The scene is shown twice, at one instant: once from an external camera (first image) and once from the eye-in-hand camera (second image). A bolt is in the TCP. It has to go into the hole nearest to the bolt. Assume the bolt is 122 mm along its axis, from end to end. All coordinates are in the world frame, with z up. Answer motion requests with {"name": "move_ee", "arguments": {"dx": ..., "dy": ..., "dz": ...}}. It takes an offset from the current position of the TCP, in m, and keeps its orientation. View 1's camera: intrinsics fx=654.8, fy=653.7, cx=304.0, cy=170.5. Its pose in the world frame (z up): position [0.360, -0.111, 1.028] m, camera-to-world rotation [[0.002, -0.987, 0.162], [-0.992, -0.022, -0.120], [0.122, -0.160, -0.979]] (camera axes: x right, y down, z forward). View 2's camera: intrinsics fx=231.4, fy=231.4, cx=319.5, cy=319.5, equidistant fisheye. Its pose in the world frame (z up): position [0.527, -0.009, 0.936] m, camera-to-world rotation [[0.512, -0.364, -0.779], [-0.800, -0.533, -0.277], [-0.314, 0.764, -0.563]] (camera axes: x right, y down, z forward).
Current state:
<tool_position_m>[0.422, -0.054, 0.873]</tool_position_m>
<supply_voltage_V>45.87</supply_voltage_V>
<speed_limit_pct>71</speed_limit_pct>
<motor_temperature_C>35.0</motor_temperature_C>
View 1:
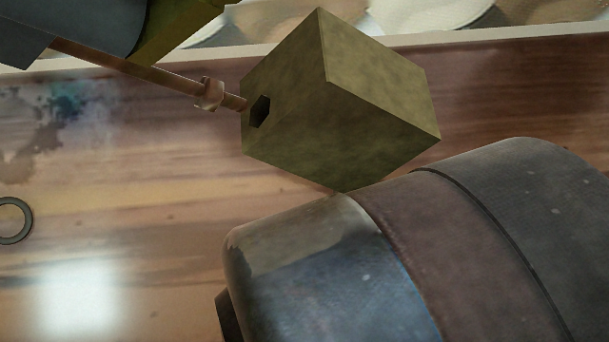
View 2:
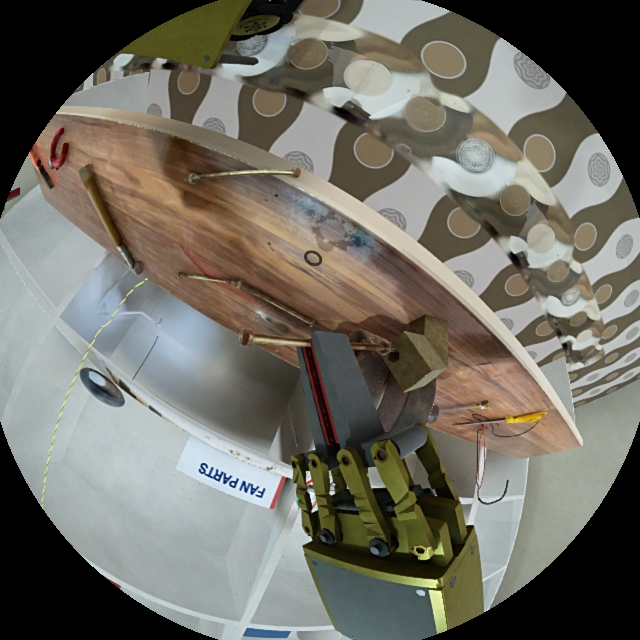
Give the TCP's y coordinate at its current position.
-0.054 m

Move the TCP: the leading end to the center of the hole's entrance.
{"name": "move_ee", "arguments": {"dx": -0.002, "dy": -0.004, "dz": 0.004}}

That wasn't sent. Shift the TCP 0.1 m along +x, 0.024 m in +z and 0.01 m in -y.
{"name": "move_ee", "arguments": {"dx": 0.100, "dy": -0.010, "dz": 0.024}}
